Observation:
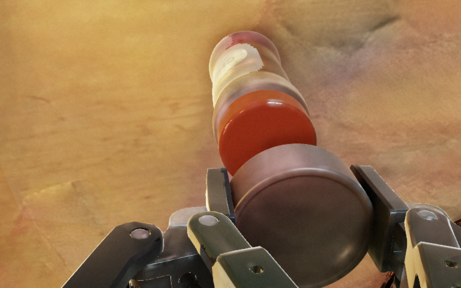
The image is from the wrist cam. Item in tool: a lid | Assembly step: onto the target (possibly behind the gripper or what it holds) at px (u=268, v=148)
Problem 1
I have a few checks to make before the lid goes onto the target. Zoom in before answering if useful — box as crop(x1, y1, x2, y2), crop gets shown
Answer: crop(110, 8, 390, 288)
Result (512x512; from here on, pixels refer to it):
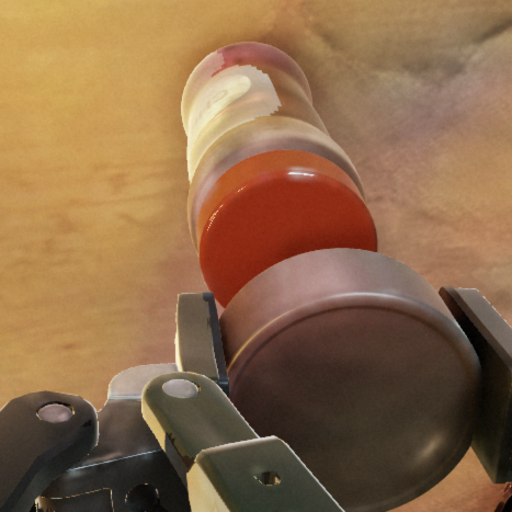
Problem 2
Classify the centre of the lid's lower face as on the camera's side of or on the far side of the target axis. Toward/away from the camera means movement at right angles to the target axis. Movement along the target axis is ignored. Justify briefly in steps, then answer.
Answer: Leading end at x=330, y=359, target at x=289, y=256
Gap along the axis ≈ 27.8 mm
Pushed straight on, it lands at x=308, y=286
Its miss has a component of 34.3 px away from the camera
Scale that way ≈ 3.75 px/mm
Offset = 34.3 / 3.75 = 9.1 mm
Answer: far side
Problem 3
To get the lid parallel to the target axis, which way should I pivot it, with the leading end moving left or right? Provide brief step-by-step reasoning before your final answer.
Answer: Leading end at x=330, y=359
10 mm back along its center line: x=340, y=388
If it were straight, that would be at x=340, y=391
The difference has a component of 1.5 px right
At about 5.31 px/mm, that's 1.5 / 5.31 = 0.3 mm
Its back end leans asin(0.3 / 10) = 2° that way, so its leading end points left
Answer: right
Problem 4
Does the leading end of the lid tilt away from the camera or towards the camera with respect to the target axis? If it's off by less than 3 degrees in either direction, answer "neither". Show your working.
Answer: If it were straight, the lid would be seen about 38° from end-on
It's seen about 34° from end-on
Its back end leans 38 - 34 = 4° towards the camera, so its leading end points away from the camera
Answer: away
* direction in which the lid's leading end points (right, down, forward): [-0.07, -0.42, 0.91]
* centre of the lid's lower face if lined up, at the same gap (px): x=309, y=326
